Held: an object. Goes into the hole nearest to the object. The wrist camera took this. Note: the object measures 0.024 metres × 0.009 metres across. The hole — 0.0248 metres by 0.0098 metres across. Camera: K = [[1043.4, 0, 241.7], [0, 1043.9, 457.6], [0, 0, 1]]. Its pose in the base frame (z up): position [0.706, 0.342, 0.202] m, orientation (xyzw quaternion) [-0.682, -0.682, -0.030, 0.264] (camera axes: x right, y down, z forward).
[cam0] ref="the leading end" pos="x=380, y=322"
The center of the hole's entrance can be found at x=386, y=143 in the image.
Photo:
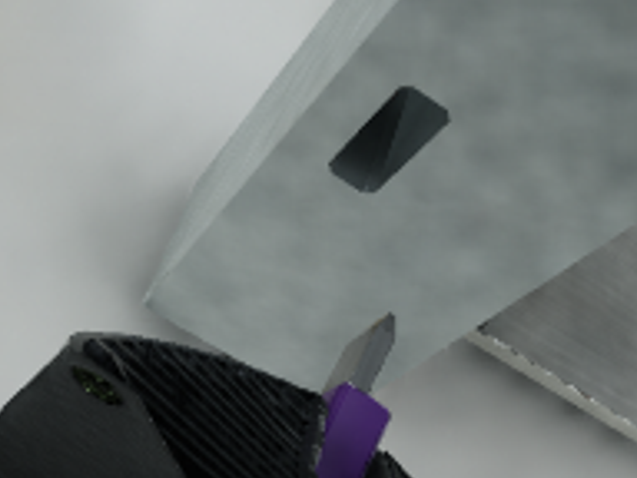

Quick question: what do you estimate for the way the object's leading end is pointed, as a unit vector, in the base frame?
[-0.86, 0.50, 0.09]
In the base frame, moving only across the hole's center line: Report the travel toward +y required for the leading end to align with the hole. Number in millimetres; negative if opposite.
-7.6
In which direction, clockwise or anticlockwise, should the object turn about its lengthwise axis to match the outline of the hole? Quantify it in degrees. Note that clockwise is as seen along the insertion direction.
Clockwise, 1°
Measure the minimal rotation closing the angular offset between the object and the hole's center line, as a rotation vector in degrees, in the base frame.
[-2, -5, 7]
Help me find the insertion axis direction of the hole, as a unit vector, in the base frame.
[-0.92, 0.40, 0.00]
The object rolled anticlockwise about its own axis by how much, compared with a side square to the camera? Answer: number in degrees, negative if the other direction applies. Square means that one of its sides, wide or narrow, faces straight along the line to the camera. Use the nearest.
-17
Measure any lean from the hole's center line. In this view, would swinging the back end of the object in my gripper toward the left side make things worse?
Yes
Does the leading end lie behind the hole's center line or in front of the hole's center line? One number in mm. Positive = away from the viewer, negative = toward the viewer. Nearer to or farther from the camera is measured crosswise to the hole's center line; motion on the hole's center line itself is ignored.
2.4
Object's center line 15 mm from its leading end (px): x=340, y=399
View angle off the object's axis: 57°
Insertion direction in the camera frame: [0.30, -0.84, 0.45]
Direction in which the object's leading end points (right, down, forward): [0.44, -0.81, 0.40]
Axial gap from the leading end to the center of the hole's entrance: 32.8 mm
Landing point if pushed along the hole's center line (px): x=428, y=167
